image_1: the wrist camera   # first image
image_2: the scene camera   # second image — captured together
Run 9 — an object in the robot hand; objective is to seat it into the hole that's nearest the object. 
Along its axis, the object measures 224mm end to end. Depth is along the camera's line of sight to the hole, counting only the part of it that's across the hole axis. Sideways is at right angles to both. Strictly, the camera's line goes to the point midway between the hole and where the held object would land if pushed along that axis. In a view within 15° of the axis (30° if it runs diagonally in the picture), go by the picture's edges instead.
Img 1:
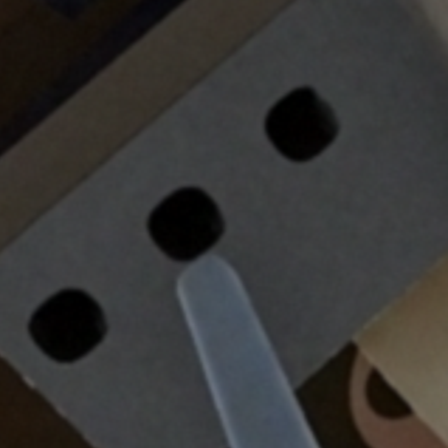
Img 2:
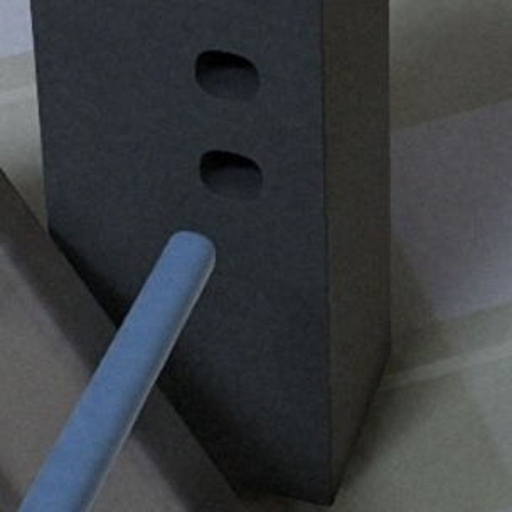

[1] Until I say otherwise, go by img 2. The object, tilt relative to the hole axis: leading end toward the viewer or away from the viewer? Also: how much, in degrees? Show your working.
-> Leading end at [196, 245]
30 mm back along its center line: [89, 443]
If it were straight, that would be at [103, 462]
The difference has a component of 10.7 px toward the viewer
At about 6.23 px/mm, that's 10.7 / 6.23 = 1.7 mm
Its back end leans asin(1.7 / 30) = 3° that way, so its leading end points away from the viewer
=> Away, 3°

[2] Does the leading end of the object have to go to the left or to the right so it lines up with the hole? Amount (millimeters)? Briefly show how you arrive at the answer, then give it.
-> Leading end at [196, 245], hole at [227, 76]
Gap along the axis ≈ 24.1 mm
Pushed straight in, it lands at [265, 81]
Its miss has a component of 37.2 px to the right
Scale that way ≈ 9.57 px/mm
Offset = 37.2 / 9.57 = 3.9 mm
=> Left, 3.9 mm

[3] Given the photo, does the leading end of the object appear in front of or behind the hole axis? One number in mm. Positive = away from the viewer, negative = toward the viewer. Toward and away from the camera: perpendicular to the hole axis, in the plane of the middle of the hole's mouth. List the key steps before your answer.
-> Img 2: leading end at [196, 245], hole at [227, 76]
Img 1: leading end at [206, 279], hole at [186, 224]
Let g be the gap along the axis, d the offset away from img 2's camera, and s the offset to the right in img 2
s ≈ 3.9 mm
In img 2 it looks 17.0 mm out along the axis: 0.75 g + 0.67 d = 17.0
In img 1 it looks -1.0 mm across the axis (right is positive): 0.99 d + 0.13 s = -1.0
Solving: g = 24.0 mm, d = -1.5 mm
=> -1.5

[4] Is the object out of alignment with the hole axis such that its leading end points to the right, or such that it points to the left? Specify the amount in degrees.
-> Right, 4°
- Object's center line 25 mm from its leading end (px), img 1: [263, 419]
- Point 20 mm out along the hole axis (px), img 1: [228, 293]
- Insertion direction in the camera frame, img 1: [-0.34, -0.27, 0.90]
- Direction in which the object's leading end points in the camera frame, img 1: [-0.31, -0.35, 0.89]
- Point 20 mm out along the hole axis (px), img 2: [169, 210]
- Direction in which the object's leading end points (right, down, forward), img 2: [0.38, -0.61, 0.69]
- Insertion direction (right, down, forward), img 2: [0.34, -0.68, 0.65]
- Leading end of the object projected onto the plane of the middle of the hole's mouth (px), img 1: [157, 196]

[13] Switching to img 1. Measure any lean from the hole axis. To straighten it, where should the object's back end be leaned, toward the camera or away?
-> It should be leaned toward the camera.

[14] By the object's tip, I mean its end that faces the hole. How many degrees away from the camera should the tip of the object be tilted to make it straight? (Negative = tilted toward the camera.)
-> 3°
